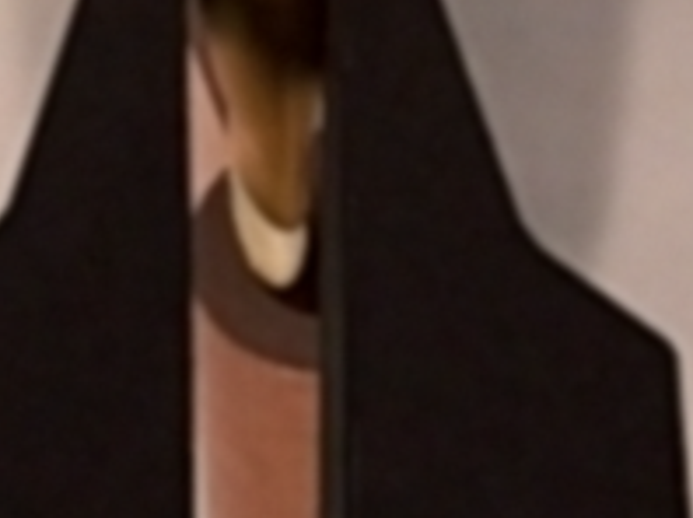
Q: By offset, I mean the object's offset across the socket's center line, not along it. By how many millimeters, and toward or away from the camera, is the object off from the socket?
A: 4 mm toward the camera.

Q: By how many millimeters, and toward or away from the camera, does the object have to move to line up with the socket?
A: 4 mm away from the camera.

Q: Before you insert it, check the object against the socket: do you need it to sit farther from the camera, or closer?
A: Farther

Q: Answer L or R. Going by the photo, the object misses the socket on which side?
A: L
